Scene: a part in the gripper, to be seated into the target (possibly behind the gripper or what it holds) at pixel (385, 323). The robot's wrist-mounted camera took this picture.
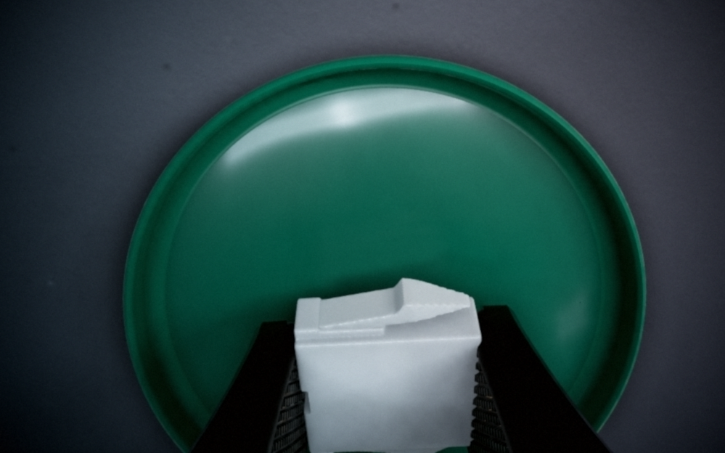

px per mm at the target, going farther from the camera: 5.4
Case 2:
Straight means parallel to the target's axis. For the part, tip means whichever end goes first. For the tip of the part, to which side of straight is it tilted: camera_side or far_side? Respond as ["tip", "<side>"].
["tip", "camera_side"]
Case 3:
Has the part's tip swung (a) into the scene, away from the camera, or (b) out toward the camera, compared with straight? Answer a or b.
b
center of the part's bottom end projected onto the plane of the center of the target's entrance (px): (386, 329)
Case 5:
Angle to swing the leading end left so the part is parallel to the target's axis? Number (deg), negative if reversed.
2
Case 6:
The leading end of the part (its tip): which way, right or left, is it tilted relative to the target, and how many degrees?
Right, 2°
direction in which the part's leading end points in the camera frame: [-0.01, -0.53, 0.85]
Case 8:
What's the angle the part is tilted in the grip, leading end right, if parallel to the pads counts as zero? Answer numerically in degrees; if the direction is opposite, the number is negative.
0
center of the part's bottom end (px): (388, 355)
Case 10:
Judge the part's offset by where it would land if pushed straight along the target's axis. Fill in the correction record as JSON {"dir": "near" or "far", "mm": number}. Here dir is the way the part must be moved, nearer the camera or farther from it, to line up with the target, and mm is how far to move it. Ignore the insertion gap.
{"dir": "near", "mm": 1.2}
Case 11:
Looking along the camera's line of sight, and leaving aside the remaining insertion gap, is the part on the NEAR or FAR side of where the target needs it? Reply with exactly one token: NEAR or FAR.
FAR
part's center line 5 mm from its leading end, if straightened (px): (390, 371)
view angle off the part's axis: 42 degrees
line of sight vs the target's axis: 26 degrees
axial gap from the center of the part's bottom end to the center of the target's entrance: 9.0 mm
